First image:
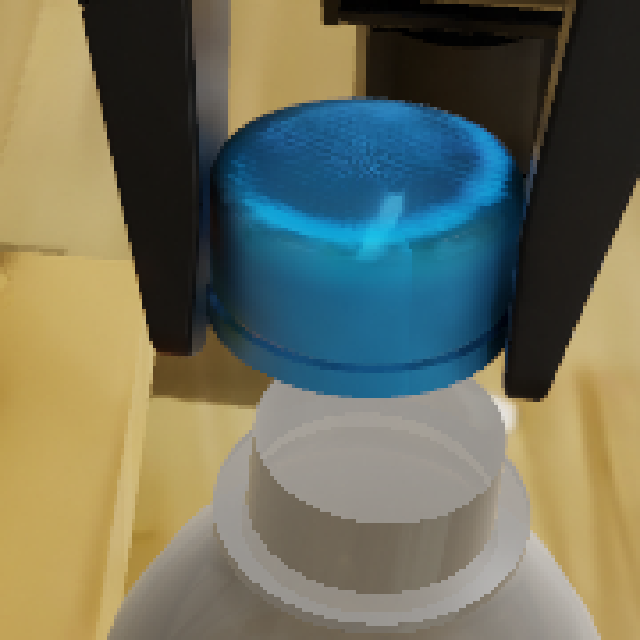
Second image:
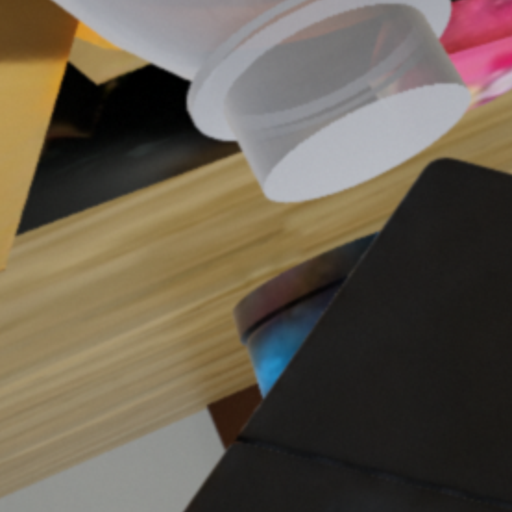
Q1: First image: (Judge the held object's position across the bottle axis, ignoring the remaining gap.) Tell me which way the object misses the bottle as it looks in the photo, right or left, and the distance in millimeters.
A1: Left, 2.6 millimeters
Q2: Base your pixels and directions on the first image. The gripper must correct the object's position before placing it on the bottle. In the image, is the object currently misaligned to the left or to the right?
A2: To the left
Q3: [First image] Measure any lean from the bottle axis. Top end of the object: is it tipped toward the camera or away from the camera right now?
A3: away
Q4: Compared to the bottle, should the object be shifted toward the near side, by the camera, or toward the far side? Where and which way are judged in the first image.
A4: Toward the near side, 5.5 mm.
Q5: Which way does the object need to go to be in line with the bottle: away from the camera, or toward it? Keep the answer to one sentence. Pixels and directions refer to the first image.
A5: It needs to go toward the camera.
